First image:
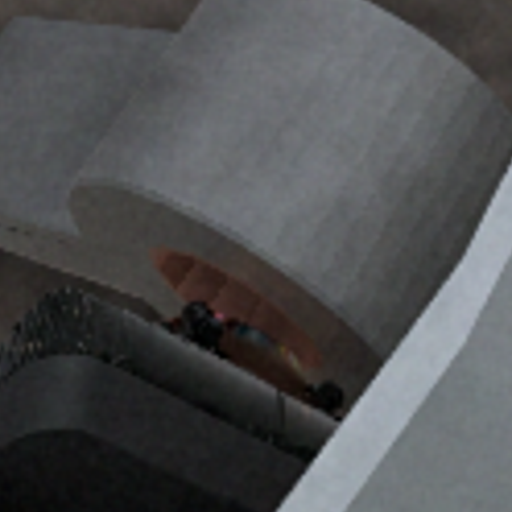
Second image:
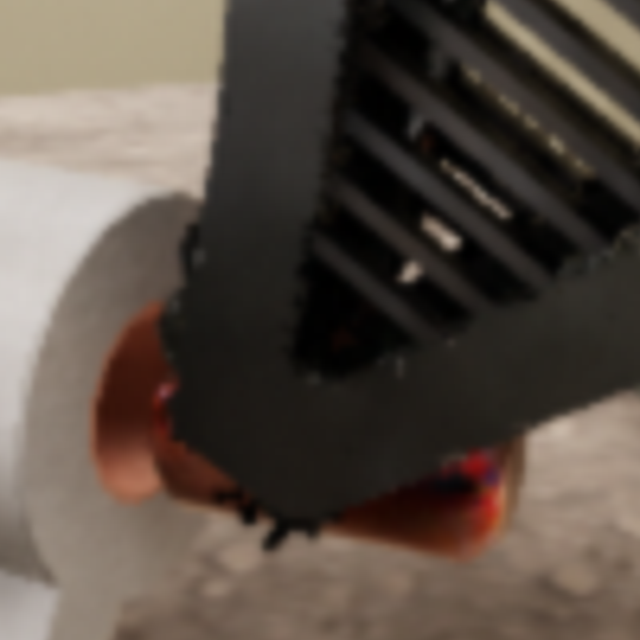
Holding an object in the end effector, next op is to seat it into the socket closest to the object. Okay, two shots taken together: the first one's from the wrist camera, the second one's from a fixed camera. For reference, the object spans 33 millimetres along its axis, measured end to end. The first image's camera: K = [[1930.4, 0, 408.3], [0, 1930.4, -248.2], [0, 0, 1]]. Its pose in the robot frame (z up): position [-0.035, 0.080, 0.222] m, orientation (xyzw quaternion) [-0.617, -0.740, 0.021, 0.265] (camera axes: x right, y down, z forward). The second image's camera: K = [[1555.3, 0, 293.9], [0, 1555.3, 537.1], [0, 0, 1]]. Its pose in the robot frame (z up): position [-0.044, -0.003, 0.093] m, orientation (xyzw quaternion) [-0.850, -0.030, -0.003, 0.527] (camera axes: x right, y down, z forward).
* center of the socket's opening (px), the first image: (235, 309)
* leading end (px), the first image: (245, 336)
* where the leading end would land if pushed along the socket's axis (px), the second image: (167, 419)
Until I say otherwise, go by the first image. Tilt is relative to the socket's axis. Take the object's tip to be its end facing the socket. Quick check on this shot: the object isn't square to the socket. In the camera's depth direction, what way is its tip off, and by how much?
Toward the camera, 3°
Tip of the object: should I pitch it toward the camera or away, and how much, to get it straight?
Away, 3°
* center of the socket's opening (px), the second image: (151, 403)
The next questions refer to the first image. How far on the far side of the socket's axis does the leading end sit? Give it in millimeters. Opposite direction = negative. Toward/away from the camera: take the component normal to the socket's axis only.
3.0
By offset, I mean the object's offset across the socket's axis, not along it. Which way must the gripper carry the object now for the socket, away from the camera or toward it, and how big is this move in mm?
Toward the camera, 3.0 mm.
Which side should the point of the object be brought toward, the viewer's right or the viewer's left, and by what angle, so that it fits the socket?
The viewer's right, 8°
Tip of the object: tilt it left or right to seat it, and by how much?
Right by 8°
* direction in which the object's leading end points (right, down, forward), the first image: [0.38, -0.79, 0.48]
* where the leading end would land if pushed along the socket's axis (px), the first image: (249, 328)
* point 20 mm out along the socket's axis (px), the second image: (340, 451)
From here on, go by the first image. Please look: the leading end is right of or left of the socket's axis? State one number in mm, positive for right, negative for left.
2.2
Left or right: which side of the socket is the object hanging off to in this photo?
right
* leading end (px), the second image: (174, 421)
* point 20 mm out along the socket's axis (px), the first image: (114, 497)
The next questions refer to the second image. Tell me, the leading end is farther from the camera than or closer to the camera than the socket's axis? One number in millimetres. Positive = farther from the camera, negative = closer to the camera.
3.5
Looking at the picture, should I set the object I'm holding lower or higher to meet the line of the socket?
higher
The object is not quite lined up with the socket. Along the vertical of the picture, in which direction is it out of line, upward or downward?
Downward
